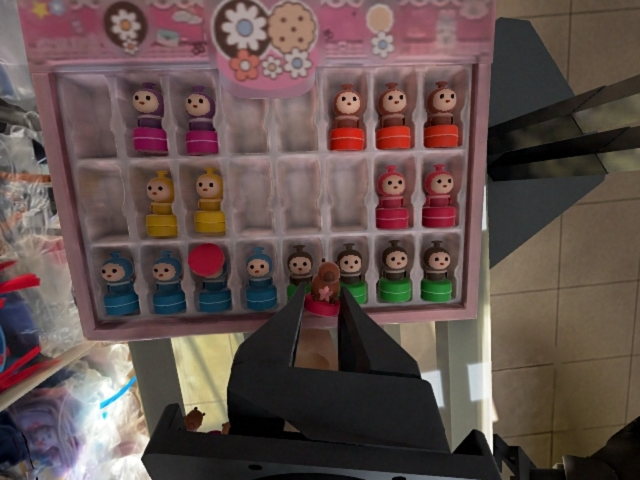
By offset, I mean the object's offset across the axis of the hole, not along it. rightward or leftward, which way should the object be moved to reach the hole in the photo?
leftward

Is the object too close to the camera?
No.

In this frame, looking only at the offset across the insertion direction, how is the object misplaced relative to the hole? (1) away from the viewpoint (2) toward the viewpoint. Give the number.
1

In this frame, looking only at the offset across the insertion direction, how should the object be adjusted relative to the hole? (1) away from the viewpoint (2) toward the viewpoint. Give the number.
2

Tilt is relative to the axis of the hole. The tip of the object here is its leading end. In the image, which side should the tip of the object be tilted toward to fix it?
Right

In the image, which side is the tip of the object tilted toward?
Left
